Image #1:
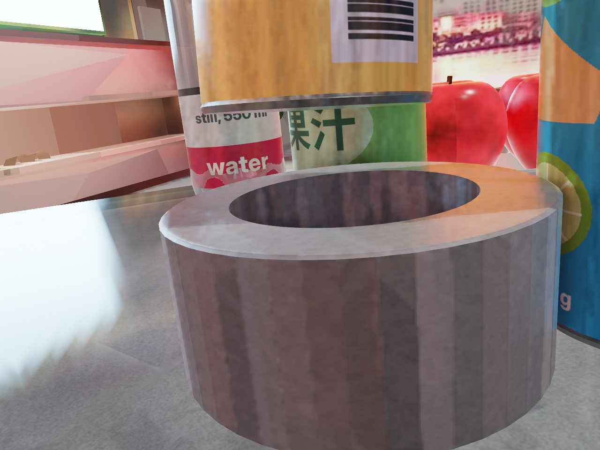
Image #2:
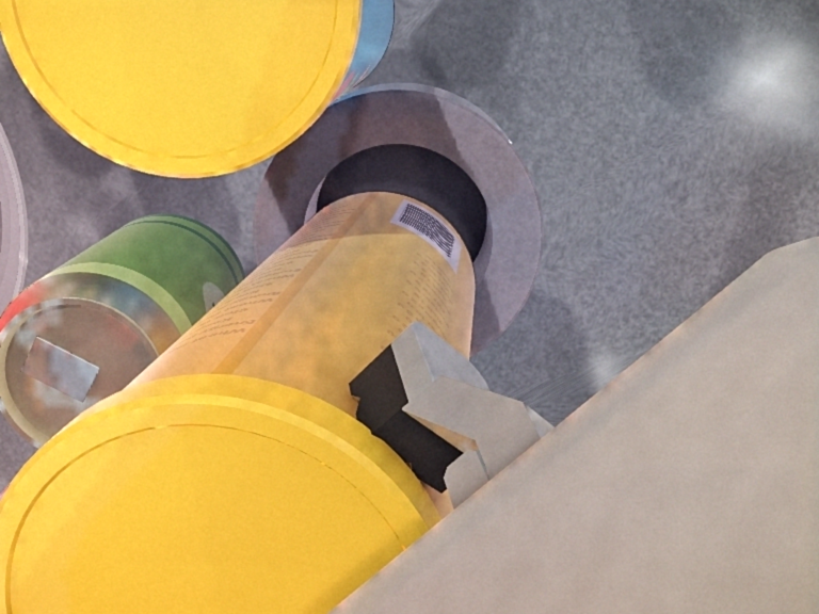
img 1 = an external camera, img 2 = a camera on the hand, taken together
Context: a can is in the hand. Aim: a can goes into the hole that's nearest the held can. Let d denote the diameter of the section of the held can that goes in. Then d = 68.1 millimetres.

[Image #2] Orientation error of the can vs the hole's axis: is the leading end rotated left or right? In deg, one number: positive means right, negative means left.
4
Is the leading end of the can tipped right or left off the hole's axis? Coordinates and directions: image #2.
right
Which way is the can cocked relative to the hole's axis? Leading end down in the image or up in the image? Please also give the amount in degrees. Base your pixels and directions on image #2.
down, 1°
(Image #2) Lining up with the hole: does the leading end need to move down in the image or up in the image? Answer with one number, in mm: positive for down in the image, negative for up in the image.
-11.1
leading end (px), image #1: (315,108)
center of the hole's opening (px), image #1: (350,192)
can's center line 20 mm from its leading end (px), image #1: (313,38)
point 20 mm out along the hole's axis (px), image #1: (345,124)
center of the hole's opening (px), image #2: (397,239)
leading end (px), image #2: (380,285)
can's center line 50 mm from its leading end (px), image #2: (360,325)
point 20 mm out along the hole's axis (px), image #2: (395,251)
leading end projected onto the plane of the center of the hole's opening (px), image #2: (384,267)
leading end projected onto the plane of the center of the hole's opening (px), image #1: (322,189)
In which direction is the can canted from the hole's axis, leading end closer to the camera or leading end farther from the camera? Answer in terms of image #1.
closer
